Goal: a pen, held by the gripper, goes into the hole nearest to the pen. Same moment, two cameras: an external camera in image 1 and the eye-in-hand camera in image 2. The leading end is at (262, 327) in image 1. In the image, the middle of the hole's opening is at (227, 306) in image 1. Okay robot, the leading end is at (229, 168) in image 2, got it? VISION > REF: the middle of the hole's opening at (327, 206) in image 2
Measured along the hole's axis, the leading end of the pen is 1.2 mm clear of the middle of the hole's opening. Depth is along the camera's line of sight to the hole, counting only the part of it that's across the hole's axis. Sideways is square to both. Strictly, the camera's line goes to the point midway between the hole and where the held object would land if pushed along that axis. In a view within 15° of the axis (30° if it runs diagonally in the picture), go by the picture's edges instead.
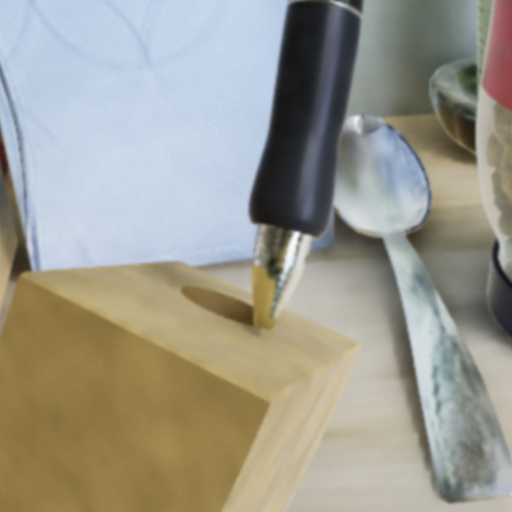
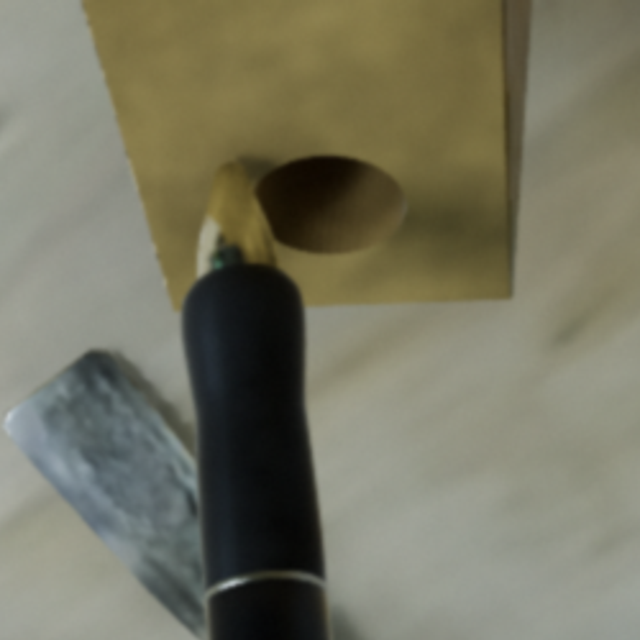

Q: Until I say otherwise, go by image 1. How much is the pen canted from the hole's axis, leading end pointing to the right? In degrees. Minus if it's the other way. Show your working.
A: Leading end at (262, 327)
30 mm back along its center line: (306, 121)
If it were straight, that would be at (332, 124)
The difference has a component of 25.4 px to the left
At about 7.05 px/mm, that's 25.4 / 7.05 = 3.6 mm
Its back end leans asin(3.6 / 30) = 7° that way, so its leading end points to the right
Final answer: 7
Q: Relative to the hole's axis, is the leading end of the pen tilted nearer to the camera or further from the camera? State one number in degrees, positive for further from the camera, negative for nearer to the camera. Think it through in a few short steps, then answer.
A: If it were straight, the pen would be seen about 77° from end-on
It's seen about 86° from end-on
Its back end leans 86 - 77 = 9° further from the camera, so its leading end points nearer to the camera
Final answer: -9
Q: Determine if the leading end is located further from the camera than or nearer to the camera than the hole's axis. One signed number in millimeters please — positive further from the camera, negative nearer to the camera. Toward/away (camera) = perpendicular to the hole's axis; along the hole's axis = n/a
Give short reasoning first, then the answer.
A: Image 1: leading end at (262, 327), hole at (227, 306)
Image 2: leading end at (229, 168), hole at (327, 206)
Let g be the gap along the axis, d the offset away from image 1's camera, and s the offset to the right in image 1
s ≈ 6.1 mm
In image 1 it looks -1.1 mm out along the axis: 0.98 g + 0.21 d - 0.01 s = -1.1
In image 2 it looks -10.1 mm across the axis (right is positive): 0.45 d - 0.89 s = -10.1
Solving: g = 1.2 mm, d = -10.4 mm
Final answer: -10.4
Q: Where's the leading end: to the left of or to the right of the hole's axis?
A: right
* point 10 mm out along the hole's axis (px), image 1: (249, 245)
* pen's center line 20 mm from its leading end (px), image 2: (244, 344)
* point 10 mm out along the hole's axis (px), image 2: (319, 286)
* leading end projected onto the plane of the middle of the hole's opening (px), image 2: (230, 159)
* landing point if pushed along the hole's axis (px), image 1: (259, 335)
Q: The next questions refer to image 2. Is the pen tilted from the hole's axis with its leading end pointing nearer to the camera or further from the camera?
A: nearer
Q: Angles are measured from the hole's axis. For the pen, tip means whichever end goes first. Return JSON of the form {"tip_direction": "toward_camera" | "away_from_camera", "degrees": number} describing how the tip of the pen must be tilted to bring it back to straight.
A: {"tip_direction": "away_from_camera", "degrees": 5}
